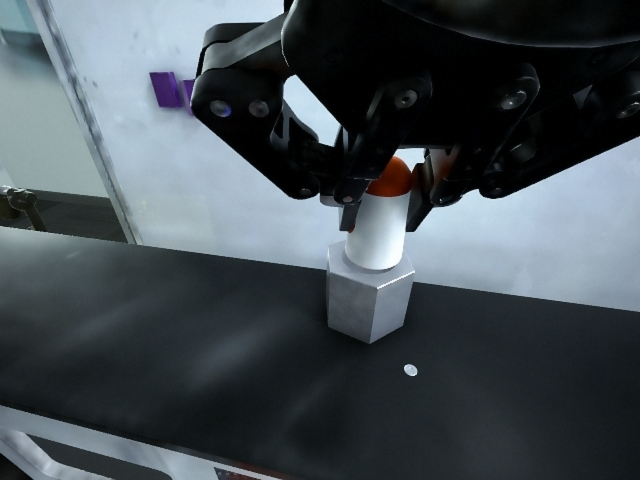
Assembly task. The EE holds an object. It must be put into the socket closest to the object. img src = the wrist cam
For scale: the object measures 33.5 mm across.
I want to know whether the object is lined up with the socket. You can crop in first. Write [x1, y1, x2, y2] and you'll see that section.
[260, 140, 480, 360]
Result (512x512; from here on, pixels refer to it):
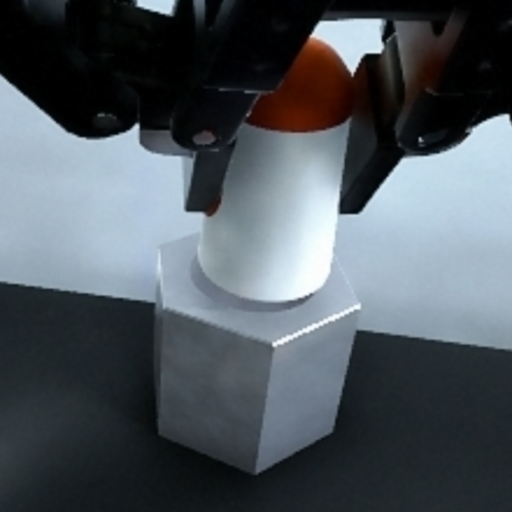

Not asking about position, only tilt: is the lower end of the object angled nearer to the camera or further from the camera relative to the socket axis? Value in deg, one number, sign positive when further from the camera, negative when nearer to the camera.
4

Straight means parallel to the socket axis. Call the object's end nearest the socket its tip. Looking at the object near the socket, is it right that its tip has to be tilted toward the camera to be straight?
Yes

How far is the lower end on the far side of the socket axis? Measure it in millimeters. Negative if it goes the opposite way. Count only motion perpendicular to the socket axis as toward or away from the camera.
-5.9

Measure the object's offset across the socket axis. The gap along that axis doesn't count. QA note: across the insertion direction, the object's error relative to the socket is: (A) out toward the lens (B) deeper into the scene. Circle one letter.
A

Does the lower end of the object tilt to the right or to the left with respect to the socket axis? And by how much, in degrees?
1 deg left

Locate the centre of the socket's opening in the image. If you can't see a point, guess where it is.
(253, 273)

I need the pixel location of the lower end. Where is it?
(262, 260)

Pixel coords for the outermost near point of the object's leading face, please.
(257, 302)

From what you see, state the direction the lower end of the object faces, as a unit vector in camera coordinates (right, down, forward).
[-0.01, 0.81, 0.59]

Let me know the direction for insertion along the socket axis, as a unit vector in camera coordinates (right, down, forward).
[-0.01, 0.85, 0.53]

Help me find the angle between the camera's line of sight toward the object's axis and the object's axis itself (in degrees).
53

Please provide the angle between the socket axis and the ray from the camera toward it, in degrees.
56

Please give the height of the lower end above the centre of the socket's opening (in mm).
8.3

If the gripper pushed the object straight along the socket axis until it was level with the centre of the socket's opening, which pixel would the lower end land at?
(259, 286)
